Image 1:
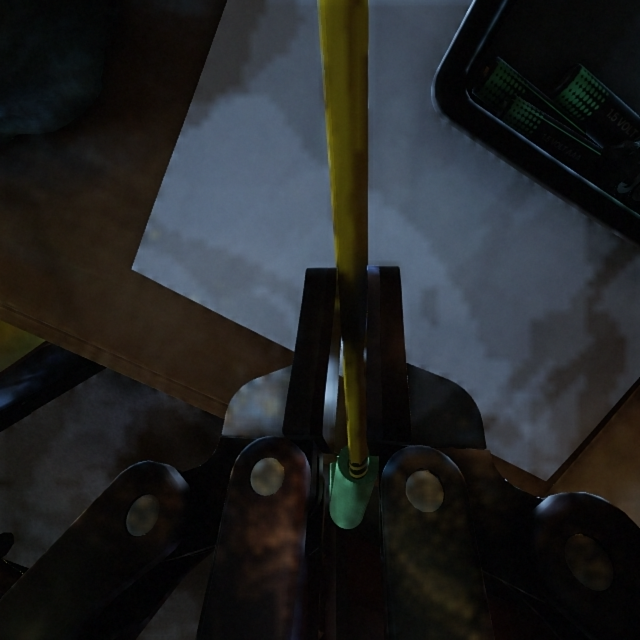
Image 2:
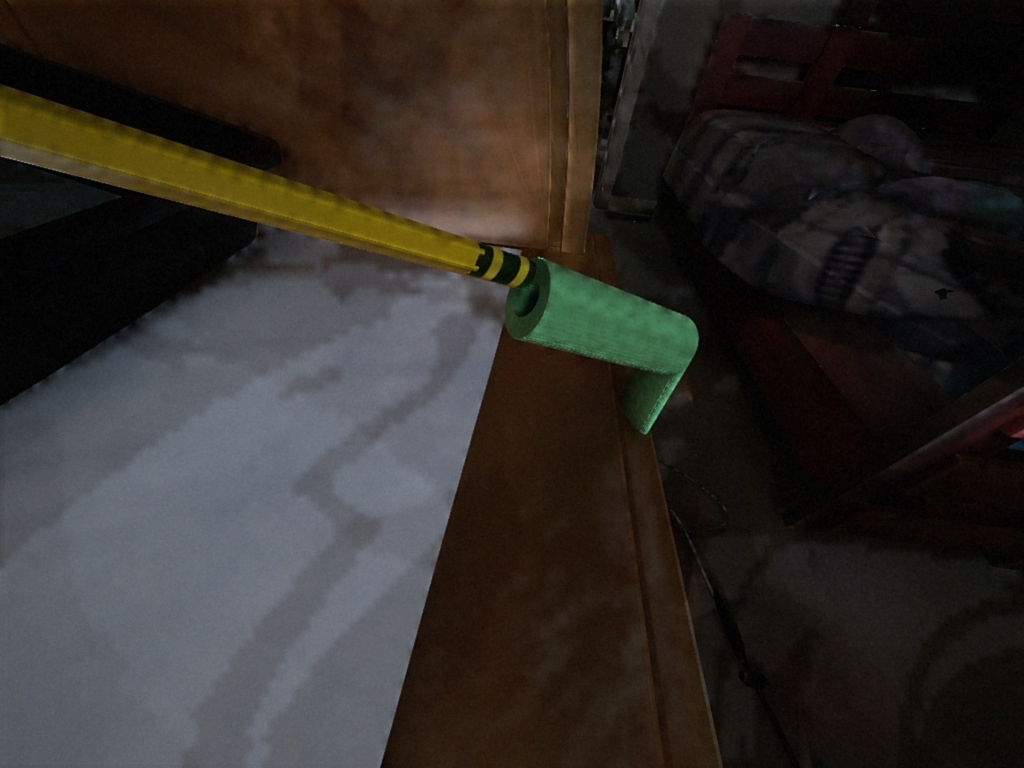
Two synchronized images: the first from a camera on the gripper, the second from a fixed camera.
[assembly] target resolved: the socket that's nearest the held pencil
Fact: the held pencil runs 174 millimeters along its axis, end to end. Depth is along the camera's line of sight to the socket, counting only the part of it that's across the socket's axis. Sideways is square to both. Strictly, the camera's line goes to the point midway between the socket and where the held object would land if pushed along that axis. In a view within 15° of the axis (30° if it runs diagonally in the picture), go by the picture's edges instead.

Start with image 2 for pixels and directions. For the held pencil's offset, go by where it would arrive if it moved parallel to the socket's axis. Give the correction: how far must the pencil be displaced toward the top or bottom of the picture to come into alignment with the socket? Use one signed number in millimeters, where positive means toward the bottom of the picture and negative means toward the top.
+5 mm

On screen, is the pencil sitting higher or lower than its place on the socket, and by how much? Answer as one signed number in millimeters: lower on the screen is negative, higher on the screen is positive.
+5 mm

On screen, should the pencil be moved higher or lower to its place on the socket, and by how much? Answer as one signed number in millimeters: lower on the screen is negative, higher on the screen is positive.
-5 mm

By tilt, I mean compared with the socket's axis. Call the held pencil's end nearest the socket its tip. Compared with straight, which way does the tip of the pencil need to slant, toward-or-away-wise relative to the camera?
Toward the camera

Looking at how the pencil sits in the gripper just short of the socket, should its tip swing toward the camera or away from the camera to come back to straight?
Its tip should swing 7° toward the camera.

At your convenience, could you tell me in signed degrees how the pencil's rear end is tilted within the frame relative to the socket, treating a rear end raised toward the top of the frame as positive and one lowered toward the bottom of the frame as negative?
-3°

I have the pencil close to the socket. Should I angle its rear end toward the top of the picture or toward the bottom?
Top

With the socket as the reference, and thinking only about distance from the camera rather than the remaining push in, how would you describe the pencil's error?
Closer to the camera than the target

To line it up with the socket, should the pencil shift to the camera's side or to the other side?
the other side

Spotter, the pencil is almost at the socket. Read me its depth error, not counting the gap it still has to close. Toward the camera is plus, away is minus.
+2 mm
